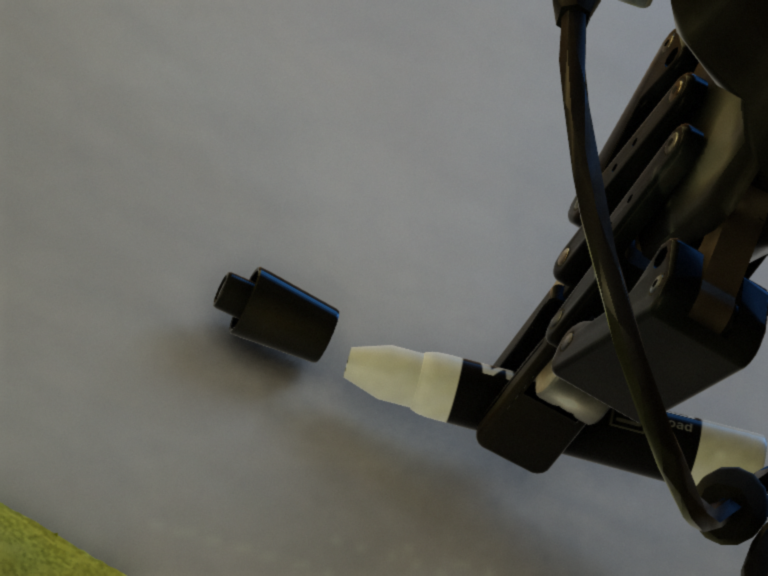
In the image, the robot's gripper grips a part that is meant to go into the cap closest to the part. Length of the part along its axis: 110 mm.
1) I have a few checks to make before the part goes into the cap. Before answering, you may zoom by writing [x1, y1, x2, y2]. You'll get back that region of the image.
[210, 220, 520, 530]
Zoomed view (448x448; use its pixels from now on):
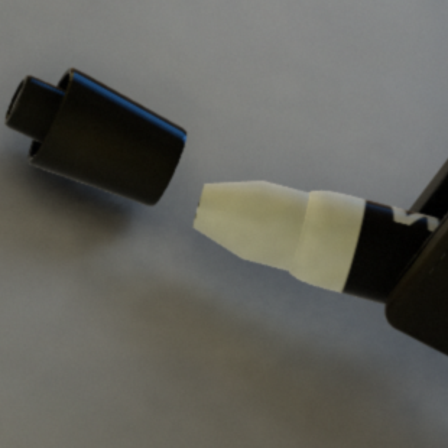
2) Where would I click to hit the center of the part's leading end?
[198, 205]
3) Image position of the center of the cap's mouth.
[167, 167]
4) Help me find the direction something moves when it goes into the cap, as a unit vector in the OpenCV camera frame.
[-0.90, -0.41, -0.16]
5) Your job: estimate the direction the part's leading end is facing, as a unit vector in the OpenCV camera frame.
[-0.97, -0.26, -0.03]
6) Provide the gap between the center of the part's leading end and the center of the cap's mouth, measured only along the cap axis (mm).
6.8 mm
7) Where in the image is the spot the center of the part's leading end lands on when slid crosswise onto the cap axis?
[201, 183]
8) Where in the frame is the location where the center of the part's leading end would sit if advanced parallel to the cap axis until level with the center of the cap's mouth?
[164, 190]
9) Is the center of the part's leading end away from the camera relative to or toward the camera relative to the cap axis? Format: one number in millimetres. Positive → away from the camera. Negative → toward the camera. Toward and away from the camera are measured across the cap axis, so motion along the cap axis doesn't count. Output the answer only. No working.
-7.2
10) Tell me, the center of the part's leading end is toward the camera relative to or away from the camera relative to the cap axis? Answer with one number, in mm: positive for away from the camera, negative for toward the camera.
-7.2
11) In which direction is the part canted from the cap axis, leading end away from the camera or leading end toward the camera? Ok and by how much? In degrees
away, 8°
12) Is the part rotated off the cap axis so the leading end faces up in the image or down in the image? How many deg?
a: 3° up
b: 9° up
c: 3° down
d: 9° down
d
